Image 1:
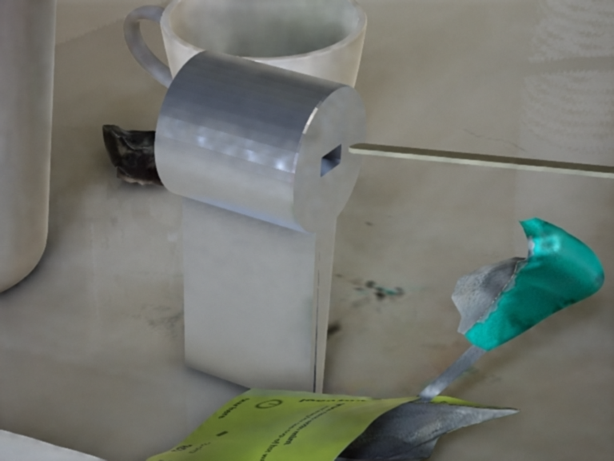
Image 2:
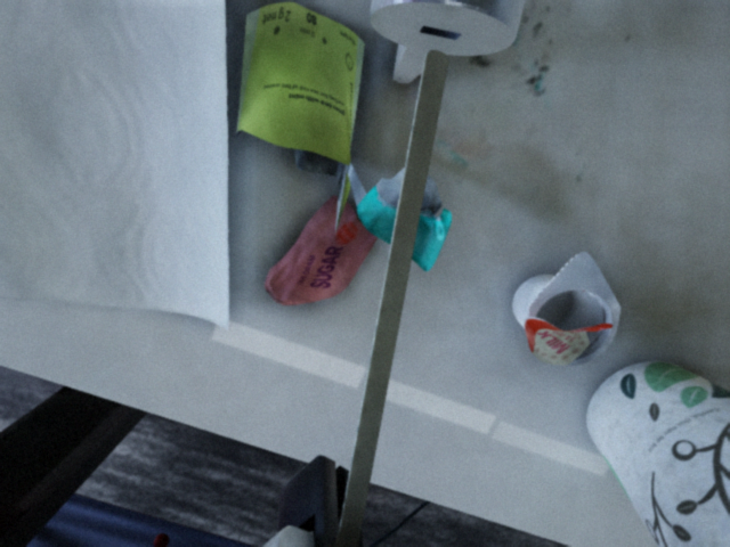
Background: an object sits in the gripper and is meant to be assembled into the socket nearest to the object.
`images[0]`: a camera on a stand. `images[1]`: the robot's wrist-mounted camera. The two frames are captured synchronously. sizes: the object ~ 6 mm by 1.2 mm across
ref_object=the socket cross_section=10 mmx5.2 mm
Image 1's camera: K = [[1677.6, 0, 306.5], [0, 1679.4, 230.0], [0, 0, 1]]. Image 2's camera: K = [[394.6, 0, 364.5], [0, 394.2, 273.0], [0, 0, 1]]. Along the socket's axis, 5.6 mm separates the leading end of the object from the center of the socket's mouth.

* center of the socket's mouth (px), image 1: (331, 160)
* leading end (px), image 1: (351, 147)
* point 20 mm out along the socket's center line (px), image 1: (406, 181)
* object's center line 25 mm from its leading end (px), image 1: (446, 156)
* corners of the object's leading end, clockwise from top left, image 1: (345, 147), (357, 142), (357, 147), (345, 152)
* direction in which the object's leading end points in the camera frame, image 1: [-0.85, -0.11, 0.51]
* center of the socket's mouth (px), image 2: (440, 33)
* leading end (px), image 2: (438, 51)
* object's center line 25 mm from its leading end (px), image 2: (419, 155)
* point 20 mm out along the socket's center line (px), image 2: (424, 117)
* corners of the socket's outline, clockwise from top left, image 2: (423, 25), (462, 34), (456, 40), (419, 32)
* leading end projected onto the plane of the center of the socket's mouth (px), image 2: (443, 26)
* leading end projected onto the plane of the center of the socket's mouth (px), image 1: (330, 141)
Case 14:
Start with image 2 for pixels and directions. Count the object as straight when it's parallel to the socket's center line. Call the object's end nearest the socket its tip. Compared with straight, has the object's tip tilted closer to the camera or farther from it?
Farther from the camera.
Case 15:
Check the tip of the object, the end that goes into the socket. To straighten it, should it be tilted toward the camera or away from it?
Toward the camera
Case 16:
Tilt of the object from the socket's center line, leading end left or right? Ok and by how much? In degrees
1° left
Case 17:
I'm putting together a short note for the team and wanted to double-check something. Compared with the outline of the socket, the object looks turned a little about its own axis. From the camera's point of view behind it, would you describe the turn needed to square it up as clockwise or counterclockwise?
Counterclockwise
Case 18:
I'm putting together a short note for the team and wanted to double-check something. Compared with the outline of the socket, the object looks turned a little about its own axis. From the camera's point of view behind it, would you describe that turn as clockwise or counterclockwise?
Clockwise
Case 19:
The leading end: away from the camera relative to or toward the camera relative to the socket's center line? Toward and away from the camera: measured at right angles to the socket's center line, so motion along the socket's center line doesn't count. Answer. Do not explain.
toward
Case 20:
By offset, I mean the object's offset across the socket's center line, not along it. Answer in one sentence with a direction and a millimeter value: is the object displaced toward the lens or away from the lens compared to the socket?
It is displaced 5 mm toward the lens.
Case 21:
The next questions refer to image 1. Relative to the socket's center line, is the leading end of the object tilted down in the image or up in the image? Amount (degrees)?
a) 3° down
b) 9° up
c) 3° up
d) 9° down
d
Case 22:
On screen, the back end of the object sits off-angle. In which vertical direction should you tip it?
Down
